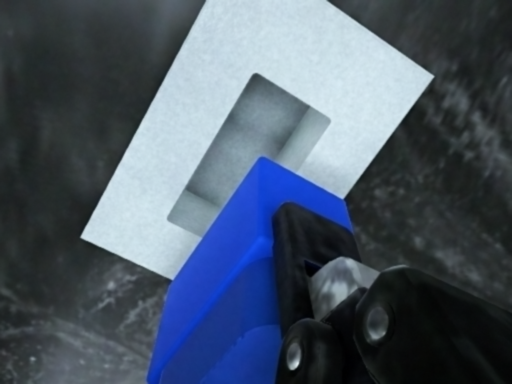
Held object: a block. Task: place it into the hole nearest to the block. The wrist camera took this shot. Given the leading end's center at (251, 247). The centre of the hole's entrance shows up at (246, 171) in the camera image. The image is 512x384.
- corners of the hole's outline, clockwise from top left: (254, 71), (332, 119), (239, 256), (165, 219)
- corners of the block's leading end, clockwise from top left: (260, 154), (347, 201), (243, 320), (167, 287)
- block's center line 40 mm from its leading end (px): (247, 347)
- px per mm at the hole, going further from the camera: 2.6
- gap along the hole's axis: 0.0244 m
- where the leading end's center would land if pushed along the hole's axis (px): (247, 215)
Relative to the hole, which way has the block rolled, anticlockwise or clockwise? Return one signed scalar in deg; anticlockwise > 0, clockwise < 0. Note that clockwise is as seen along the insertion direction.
+0.6
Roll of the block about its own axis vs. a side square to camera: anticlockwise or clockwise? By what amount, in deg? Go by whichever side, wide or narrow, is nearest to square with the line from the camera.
clockwise, 29.5 deg
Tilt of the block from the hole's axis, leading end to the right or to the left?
right
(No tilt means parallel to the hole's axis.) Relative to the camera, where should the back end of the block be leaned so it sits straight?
Toward the camera
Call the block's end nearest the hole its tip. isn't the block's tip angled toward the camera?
yes
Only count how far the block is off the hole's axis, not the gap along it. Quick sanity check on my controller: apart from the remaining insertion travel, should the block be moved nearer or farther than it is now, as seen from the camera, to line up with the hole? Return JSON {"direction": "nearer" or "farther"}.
{"direction": "nearer"}
